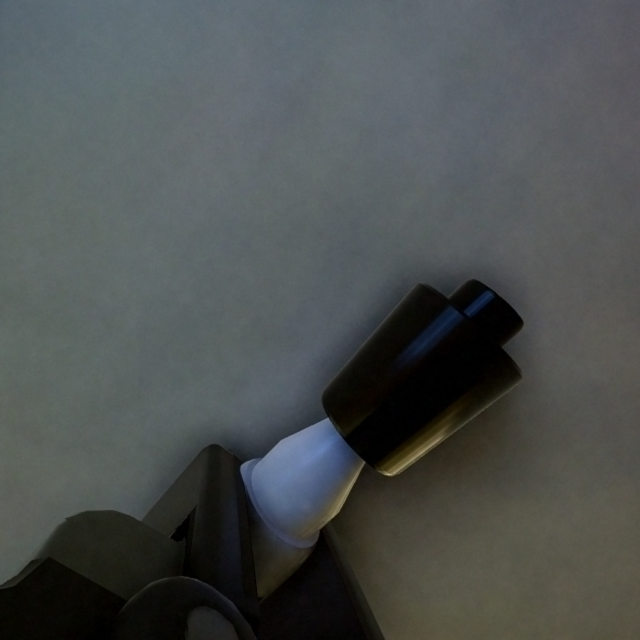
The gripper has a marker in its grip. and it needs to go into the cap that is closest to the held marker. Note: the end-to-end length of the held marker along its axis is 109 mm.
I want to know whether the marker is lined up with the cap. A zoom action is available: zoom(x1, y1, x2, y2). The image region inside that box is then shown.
zoom(250, 340, 460, 550)
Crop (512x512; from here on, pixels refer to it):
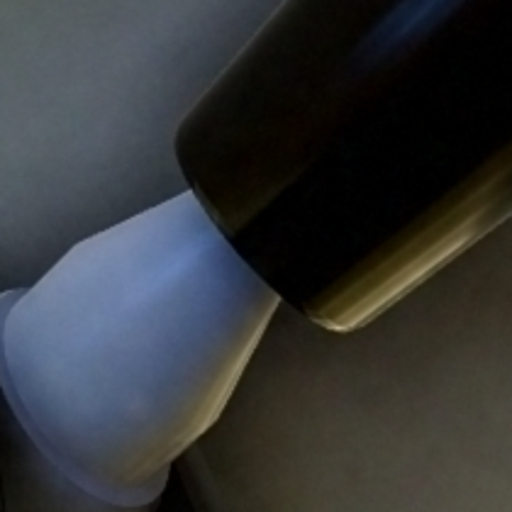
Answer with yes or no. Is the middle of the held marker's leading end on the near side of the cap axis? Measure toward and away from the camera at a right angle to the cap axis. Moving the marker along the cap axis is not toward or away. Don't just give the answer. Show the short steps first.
Leading end at (249, 227), cap at (264, 221)
Gap along the axis ≈ 1.6 mm
Pushed straight in, it lands at (267, 211)
Its miss has a component of 8.6 px to the far side
Scale that way ≈ 4.35 px/mm
Offset = 8.6 / 4.35 = 2.0 mm
Answer: no
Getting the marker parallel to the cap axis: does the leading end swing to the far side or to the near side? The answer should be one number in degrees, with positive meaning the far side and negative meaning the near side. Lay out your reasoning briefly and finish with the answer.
Leading end at (249, 227)
20 mm back along its center line: (46, 422)
If it were straight, that would be at (47, 418)
The difference has a component of 2.8 px to the near side
At about 8.61 px/mm, that's 2.8 / 8.61 = 0.3 mm
Its back end leans asin(0.3 / 20) = 1° that way, so its leading end points to the far side
Answer: -1
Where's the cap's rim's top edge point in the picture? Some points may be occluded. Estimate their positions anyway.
(187, 133)
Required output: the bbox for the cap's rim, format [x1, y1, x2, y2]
[181, 133, 348, 321]
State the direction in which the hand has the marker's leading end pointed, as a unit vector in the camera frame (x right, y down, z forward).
[0.69, -0.71, -0.14]
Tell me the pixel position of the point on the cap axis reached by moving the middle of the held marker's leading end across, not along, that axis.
(246, 238)
